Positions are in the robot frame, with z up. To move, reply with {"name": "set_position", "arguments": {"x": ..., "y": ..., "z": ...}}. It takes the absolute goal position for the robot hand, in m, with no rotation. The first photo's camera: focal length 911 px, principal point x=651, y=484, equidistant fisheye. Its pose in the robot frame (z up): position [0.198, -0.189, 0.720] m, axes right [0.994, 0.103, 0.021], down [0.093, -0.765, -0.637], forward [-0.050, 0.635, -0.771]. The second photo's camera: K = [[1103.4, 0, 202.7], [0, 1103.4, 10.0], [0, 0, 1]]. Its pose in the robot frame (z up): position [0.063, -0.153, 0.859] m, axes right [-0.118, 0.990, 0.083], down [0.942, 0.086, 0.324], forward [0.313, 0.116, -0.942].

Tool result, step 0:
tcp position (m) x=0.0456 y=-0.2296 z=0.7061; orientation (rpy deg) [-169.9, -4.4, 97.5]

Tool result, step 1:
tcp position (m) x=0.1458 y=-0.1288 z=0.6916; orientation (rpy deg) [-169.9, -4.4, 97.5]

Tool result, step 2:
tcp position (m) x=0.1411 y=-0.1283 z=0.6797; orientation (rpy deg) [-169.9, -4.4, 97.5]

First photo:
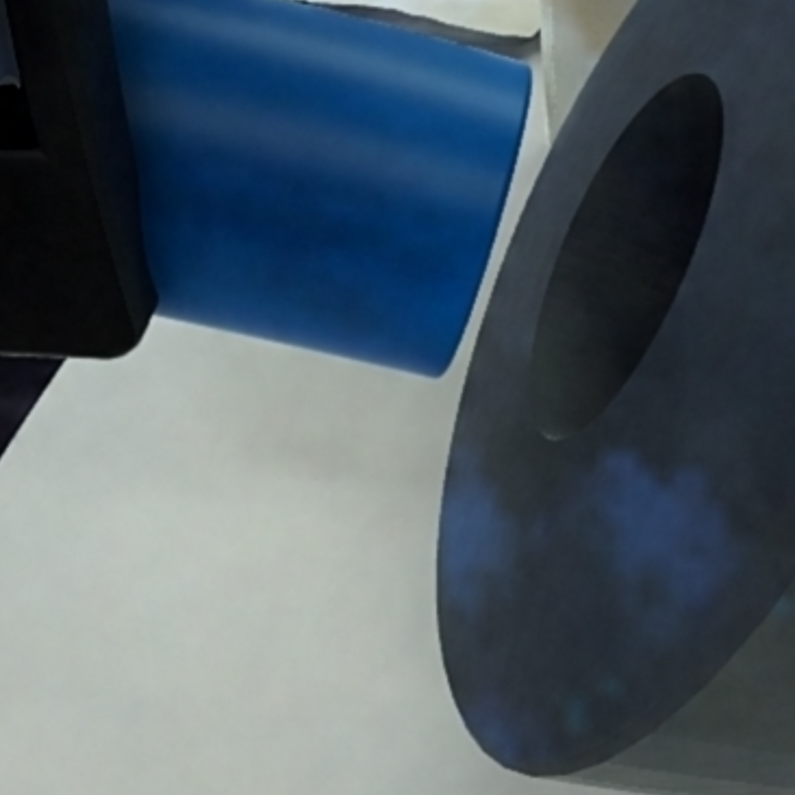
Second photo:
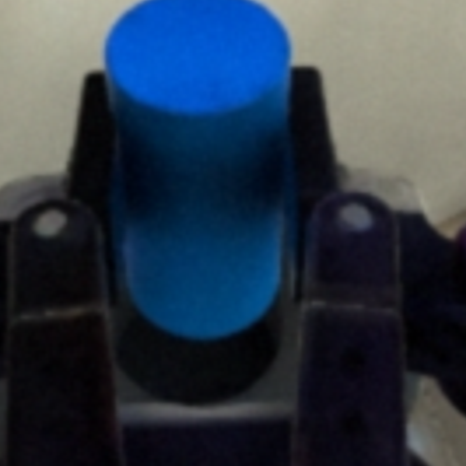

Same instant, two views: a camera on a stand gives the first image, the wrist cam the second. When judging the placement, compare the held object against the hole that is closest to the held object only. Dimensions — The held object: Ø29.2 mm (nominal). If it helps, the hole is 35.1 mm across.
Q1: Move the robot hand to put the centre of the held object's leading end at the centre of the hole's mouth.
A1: {"name": "set_position", "arguments": {"x": 0.1529, "y": -0.1284, "z": 0.6774}}
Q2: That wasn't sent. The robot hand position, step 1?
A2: x=0.1458 y=-0.1288 z=0.6916
